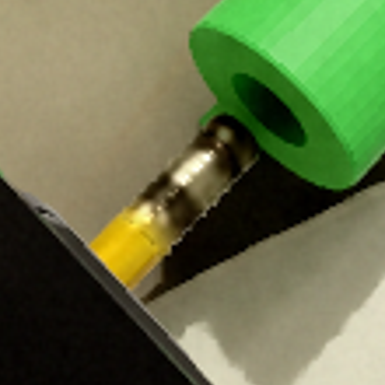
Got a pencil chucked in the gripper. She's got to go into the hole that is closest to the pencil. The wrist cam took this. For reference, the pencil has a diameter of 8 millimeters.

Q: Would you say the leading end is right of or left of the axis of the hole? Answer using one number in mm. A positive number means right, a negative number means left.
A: -0.5
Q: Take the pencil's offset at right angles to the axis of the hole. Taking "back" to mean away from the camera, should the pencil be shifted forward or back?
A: forward
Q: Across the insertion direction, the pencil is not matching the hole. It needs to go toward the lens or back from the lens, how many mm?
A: Toward the lens, 7.0 mm.
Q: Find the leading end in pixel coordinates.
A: [239, 133]
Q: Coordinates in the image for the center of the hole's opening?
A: [268, 109]
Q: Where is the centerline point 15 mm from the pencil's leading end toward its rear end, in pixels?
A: [160, 215]
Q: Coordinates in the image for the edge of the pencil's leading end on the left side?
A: [217, 111]
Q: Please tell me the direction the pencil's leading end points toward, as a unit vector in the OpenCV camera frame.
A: [0.67, -0.65, 0.35]
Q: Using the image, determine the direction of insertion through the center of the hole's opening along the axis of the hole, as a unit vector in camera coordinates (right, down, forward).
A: [0.69, -0.65, 0.32]
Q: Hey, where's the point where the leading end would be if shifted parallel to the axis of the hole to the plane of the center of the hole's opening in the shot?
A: [253, 118]
